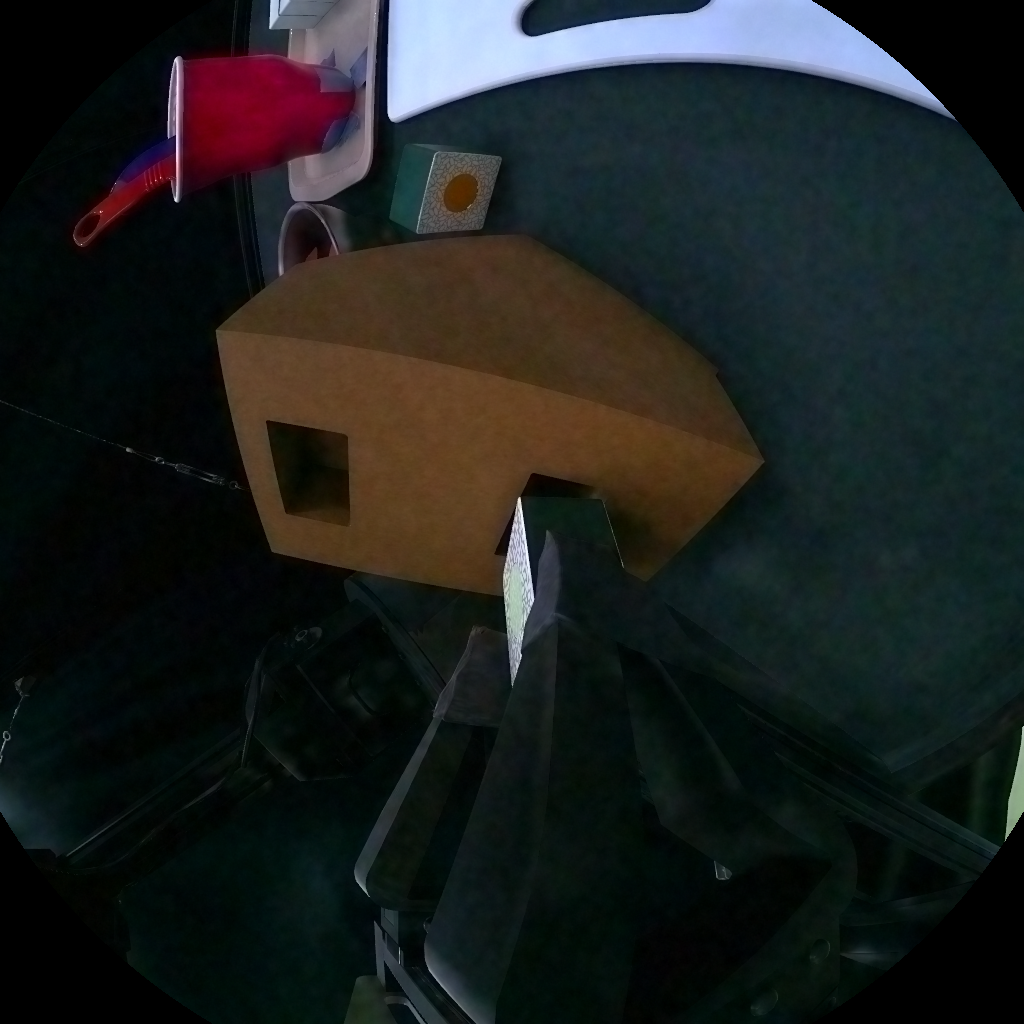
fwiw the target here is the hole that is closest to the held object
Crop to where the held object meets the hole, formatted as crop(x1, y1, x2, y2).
crop(450, 420, 680, 650)
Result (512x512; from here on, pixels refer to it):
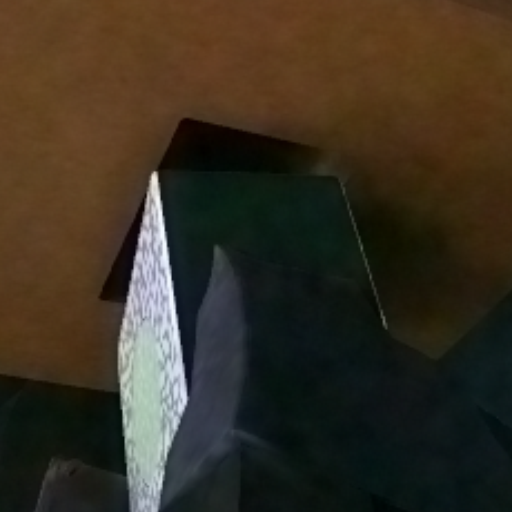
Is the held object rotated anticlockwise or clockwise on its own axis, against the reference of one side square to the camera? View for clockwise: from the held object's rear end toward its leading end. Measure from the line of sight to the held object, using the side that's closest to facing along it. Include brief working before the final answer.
Across its leading end, its midline runs from (131, 267) to (298, 268)
Square to the camera, that would run from (132, 283) to (301, 253)
So it's rolled about 17° clockwise
So: Clockwise
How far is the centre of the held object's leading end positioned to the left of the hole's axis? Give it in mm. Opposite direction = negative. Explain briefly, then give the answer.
Leading end at (217, 268), hole at (217, 235)
Gap along the axis ≈ 5.0 mm
Pushed straight in, it lands at (215, 235)
Its miss has a component of 1.8 px to the left
Scale that way ≈ 7.94 px/mm
Offset = 1.8 / 7.94 = 0.2 mm
So: +0.2
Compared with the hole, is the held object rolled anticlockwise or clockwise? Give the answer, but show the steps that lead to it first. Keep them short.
Across its leading end, its midline runs from (131, 267) to (298, 268)
Matched to the hole, that would run from (134, 259) to (294, 276)
So it's rolled about 9° anticlockwise
So: Anticlockwise
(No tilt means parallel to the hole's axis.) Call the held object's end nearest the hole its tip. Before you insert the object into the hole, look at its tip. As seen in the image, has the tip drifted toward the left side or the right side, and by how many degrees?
The left side, 6 degrees
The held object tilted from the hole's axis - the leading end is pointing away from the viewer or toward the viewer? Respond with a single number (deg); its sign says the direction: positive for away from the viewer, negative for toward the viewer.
+2
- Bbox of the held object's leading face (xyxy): [115, 162, 340, 348]
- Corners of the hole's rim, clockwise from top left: (181, 116), (363, 158), (243, 324), (96, 299)
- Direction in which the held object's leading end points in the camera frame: [-0.08, -0.75, 0.66]
